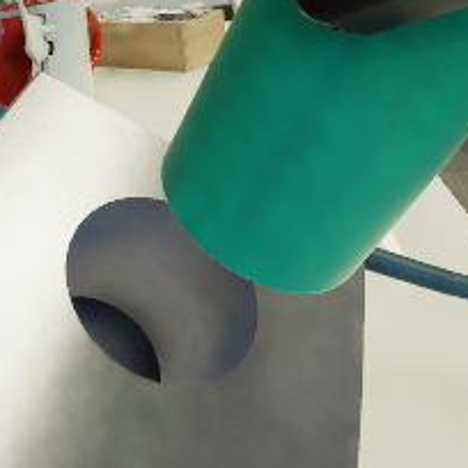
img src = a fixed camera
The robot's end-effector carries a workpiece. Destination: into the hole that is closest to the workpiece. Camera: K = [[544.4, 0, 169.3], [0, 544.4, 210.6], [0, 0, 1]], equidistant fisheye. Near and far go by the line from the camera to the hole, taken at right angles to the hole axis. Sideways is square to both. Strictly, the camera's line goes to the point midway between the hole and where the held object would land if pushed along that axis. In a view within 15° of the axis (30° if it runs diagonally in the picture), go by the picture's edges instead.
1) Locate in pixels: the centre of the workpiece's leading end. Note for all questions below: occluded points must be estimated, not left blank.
[263, 206]
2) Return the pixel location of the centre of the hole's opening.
[168, 284]
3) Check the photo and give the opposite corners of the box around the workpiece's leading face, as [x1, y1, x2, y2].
[159, 135, 355, 296]
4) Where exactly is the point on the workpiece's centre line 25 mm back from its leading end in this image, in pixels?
[361, 50]
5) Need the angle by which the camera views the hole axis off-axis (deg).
40 degrees
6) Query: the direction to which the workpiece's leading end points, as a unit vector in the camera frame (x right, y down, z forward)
[-0.36, 0.69, 0.63]
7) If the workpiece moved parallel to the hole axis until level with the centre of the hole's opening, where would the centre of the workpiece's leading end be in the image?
[195, 274]
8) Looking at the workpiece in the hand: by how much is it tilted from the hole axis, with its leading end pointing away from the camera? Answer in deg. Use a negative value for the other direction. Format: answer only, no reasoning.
-3
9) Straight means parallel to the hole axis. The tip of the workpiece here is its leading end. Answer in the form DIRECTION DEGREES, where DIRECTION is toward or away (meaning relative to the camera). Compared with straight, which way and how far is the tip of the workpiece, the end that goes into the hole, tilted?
toward 3
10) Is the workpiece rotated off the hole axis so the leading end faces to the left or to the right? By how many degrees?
Right, 9 degrees
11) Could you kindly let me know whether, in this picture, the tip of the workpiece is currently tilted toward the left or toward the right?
The tip is tilted toward the right.
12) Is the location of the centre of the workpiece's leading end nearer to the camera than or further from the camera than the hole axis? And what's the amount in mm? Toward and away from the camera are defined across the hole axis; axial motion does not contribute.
Further, 5.3 mm
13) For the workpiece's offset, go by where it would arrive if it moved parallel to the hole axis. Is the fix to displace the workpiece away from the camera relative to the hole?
No
